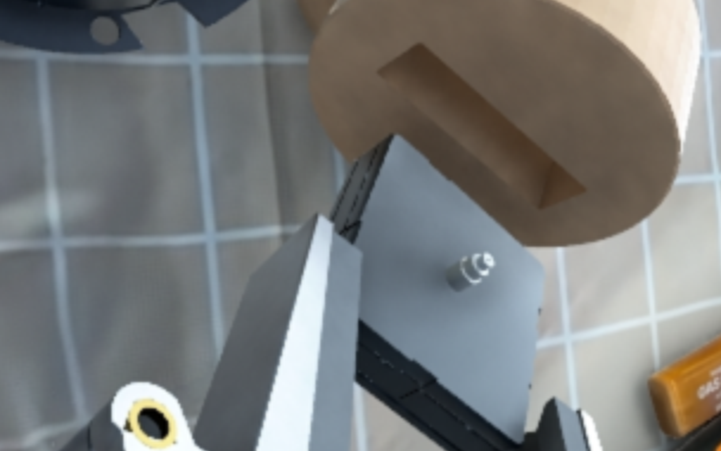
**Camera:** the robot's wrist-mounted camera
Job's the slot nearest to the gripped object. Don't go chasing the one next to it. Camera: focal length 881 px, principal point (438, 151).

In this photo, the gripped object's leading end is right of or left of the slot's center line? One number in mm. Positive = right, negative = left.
0.0
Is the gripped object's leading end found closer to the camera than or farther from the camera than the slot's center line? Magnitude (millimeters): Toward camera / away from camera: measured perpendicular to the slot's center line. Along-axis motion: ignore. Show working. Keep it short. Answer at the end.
Leading end at (453, 213), slot at (484, 132)
Gap along the axis ≈ 14.4 mm
Pushed straight in, it lands at (469, 171)
Its miss has a component of 41.2 px farther from the camera
Scale that way ≈ 2.43 px/mm
Offset = 41.2 / 2.43 = 17.0 mm
So: 17.0 mm farther
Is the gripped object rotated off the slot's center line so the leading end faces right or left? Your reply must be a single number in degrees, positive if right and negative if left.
-4
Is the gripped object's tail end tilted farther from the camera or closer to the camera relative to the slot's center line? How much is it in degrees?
14° closer
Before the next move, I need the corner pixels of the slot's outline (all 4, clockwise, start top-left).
(375, 71), (419, 41), (588, 190), (539, 210)
